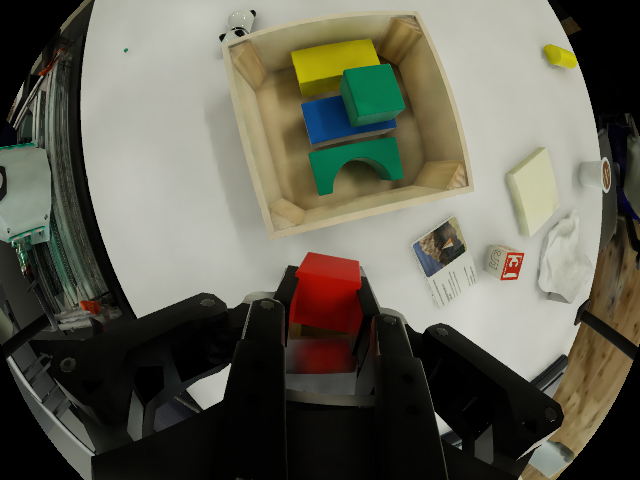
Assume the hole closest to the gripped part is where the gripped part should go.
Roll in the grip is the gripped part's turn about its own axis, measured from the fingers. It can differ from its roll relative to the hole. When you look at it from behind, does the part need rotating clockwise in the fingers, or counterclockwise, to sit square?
counterclockwise
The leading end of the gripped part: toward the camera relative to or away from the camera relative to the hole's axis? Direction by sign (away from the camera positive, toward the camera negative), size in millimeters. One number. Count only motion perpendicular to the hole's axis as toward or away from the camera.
-2.2
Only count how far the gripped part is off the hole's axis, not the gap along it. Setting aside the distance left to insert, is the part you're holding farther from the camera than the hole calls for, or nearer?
Nearer
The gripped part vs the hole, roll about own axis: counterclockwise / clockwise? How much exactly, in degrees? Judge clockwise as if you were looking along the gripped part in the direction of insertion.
clockwise, 7°
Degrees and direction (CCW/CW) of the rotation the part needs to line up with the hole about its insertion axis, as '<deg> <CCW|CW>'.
7 CCW
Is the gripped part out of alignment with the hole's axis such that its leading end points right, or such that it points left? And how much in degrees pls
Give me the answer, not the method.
left, 10°
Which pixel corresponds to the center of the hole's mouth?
[324, 318]
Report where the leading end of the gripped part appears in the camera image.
[322, 312]
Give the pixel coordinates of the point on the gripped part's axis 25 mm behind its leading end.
[330, 271]
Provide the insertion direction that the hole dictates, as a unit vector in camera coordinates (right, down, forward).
[0.03, 0.97, 0.26]
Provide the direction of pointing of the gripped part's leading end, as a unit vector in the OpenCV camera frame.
[-0.15, 0.95, 0.26]
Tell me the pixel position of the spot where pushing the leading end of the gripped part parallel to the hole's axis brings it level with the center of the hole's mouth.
[323, 320]
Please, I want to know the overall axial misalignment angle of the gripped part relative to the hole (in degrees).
10°
